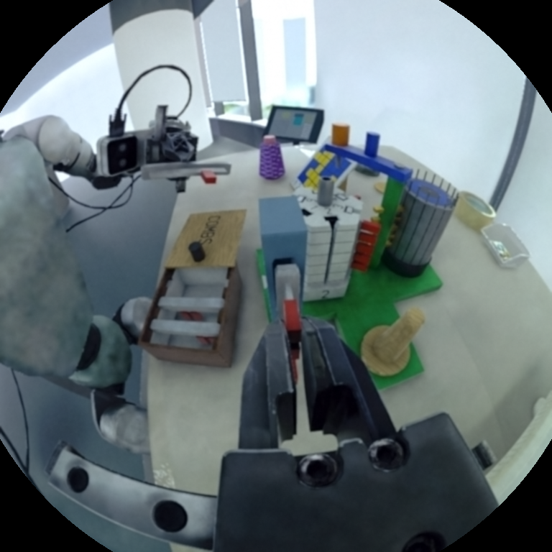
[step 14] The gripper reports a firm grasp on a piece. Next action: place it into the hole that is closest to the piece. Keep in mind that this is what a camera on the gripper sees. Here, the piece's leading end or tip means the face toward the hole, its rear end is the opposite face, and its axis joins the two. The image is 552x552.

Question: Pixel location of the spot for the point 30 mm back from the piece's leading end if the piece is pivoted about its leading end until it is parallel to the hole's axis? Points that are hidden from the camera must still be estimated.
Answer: (293, 365)
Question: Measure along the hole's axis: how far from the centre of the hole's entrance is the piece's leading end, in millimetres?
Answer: 10.7 mm
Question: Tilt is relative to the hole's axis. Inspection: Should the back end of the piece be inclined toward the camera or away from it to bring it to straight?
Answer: The back end should be inclined 14° away from the camera.
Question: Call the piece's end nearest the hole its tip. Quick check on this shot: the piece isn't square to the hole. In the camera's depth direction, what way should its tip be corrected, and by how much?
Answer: Toward the camera, 14°
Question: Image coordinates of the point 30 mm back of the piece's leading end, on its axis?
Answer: (292, 359)
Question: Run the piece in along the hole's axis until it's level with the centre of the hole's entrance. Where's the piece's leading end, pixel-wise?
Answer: (285, 304)
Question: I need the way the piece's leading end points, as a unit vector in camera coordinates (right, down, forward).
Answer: [-0.05, -0.58, 0.81]
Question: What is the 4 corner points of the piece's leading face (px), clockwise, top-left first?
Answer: (274, 263), (298, 262), (295, 354), (279, 356)
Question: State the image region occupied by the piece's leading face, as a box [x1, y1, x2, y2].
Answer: [274, 262, 298, 356]
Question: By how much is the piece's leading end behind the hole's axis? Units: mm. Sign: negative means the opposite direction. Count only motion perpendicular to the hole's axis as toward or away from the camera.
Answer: 1.5
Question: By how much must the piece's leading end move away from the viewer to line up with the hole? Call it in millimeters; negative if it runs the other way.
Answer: -1.5
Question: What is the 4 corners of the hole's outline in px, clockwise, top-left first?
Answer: (271, 259), (296, 256), (294, 330), (278, 332)
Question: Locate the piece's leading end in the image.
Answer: (287, 319)
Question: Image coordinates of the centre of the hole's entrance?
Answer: (285, 303)
